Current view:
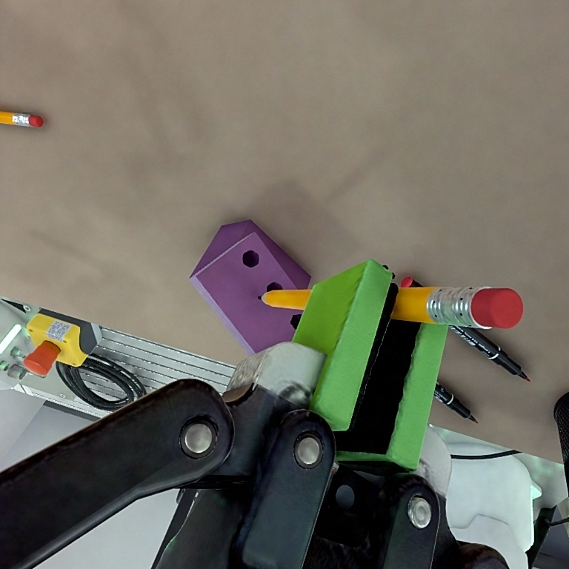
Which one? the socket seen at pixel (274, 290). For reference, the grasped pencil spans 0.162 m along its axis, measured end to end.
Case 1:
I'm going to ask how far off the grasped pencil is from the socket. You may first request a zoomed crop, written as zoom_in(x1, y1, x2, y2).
zoom_in(200, 250, 300, 350)
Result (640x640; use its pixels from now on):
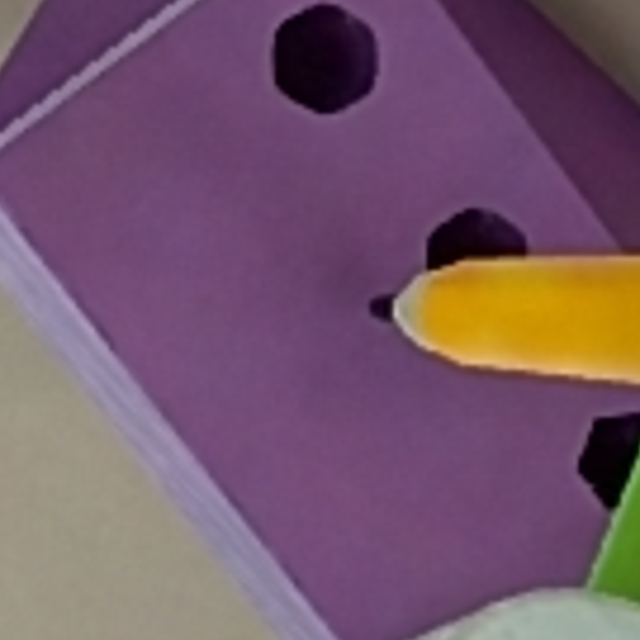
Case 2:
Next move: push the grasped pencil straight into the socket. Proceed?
Not yet. Shift the grasped pencil 8.4 mm right and 3.6 mm toward the top of the picture. Then slide it straight in.
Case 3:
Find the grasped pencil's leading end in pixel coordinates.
(377, 307)
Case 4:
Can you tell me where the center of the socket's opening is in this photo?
(477, 262)
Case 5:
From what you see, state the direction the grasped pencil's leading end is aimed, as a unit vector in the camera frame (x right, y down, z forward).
[-0.30, 0.02, 0.95]
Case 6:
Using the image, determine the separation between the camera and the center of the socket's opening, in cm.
22.8 cm
